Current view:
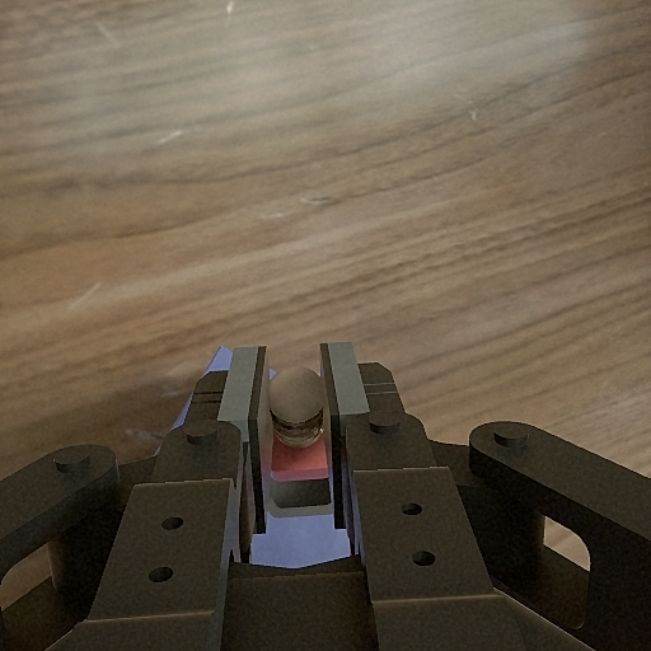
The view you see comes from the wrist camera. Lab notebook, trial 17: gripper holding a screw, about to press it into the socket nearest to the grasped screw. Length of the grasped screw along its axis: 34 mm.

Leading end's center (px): [299, 435]
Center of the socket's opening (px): [301, 462]
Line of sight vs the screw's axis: 15 degrees
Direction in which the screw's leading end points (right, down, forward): [-0.01, 0.40, 0.92]
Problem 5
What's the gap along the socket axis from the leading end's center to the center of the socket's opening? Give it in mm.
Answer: Can't tell exactly when looking along the axis: probably 13 to 35 mm. A look from the side would settle it.
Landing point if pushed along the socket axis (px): [301, 455]
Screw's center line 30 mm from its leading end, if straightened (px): [294, 396]
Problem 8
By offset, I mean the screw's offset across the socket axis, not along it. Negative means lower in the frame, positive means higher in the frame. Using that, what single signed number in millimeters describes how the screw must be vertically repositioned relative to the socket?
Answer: -1.9 mm
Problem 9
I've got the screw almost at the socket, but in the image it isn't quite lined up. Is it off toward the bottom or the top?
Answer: top
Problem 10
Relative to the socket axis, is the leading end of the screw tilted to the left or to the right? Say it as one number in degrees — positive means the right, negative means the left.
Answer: -1
